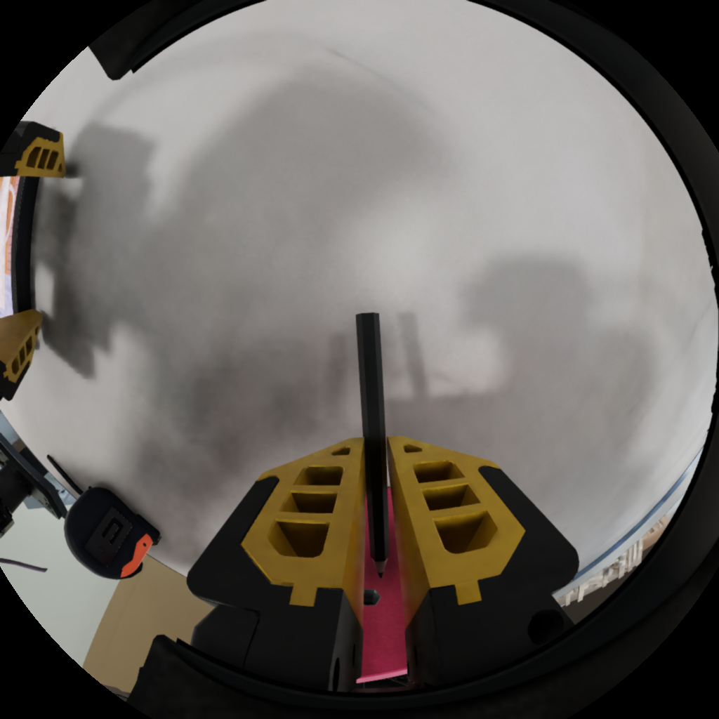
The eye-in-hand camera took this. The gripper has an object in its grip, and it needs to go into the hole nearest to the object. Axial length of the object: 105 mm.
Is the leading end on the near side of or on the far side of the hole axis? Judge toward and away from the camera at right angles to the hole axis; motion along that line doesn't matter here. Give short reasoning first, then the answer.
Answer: Leading end at (380, 577), hole at (369, 597)
Gap along the axis ≈ 8.7 mm
Pushed straight in, it lands at (379, 584)
Its miss has a component of 13.8 px to the far side
Scale that way ≈ 1.94 px/mm
Offset = 13.8 / 1.94 = 7.1 mm
Answer: Far side
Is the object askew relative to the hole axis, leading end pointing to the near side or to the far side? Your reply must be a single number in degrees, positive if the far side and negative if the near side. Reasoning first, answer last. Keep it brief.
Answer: Leading end at (380, 577)
50 mm back along its center line: (376, 477)
If it were straight, that would be at (393, 509)
The difference has a component of 34.9 px to the far side
At about 2.28 px/mm, that's 34.9 / 2.28 = 15.3 mm
Its rear end leans asin(15.3 / 50) = 18° that way, so its leading end points to the near side
Answer: -18
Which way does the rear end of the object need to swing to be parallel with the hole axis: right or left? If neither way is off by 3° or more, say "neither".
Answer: Right
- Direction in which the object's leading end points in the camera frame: [0.06, 1.00, 0.05]
